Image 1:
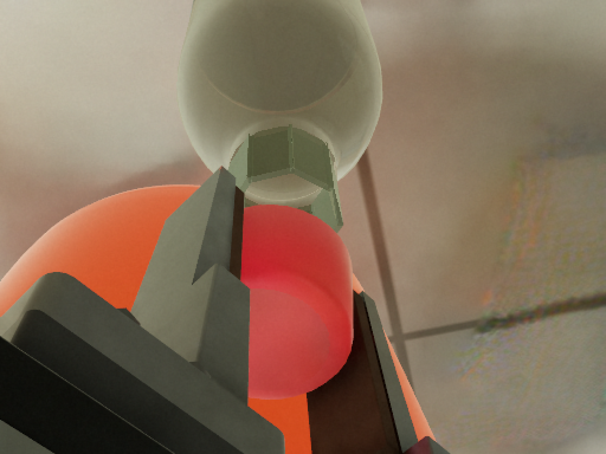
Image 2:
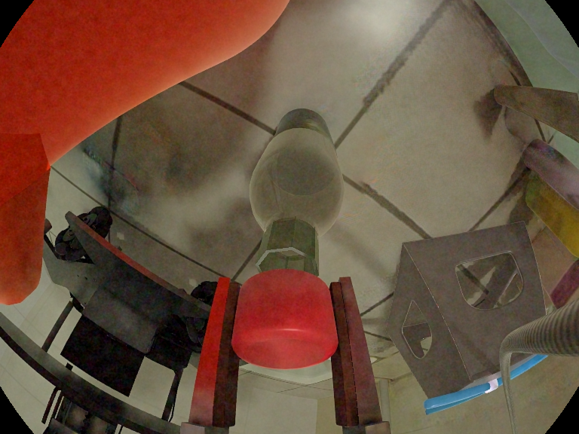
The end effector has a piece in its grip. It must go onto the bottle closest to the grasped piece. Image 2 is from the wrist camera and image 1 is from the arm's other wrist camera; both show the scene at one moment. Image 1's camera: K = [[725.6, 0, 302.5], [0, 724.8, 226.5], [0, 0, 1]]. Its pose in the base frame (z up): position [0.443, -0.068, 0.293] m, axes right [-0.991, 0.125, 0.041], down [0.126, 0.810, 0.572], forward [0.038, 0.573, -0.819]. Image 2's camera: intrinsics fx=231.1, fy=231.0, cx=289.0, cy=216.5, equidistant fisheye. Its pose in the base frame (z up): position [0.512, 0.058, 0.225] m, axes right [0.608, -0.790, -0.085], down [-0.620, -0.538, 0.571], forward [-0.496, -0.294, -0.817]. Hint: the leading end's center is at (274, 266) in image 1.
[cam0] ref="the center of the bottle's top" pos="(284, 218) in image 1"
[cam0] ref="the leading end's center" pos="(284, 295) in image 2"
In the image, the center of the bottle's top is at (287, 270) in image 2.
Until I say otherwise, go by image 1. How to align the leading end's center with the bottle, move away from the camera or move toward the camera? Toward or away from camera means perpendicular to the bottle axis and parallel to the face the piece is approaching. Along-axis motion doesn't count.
toward

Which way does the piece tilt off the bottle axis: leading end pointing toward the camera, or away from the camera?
away

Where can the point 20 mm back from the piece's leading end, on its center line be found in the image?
(264, 331)

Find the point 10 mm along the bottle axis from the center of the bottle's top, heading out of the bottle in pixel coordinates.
(285, 246)

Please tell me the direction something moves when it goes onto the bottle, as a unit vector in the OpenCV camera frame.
[-0.04, -0.57, 0.82]

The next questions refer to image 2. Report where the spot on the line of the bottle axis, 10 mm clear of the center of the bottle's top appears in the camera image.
(284, 290)

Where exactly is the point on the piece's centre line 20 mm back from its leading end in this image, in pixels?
(284, 347)

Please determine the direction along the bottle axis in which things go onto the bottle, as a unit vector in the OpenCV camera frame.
[0.08, -0.57, 0.82]

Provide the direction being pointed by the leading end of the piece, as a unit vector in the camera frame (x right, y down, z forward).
[-0.02, -0.55, 0.84]

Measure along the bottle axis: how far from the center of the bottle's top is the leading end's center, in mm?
14.6 mm

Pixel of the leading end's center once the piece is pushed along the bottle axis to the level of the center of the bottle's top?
(288, 265)

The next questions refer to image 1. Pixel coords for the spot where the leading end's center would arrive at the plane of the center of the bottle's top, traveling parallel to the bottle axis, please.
(273, 225)

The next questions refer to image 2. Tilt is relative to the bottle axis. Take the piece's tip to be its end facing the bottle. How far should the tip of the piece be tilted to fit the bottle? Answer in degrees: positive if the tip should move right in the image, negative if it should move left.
+6°

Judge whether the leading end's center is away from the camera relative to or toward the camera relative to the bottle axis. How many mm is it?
toward, 2.9 mm

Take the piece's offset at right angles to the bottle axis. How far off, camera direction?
2.9 mm too close to the camera.
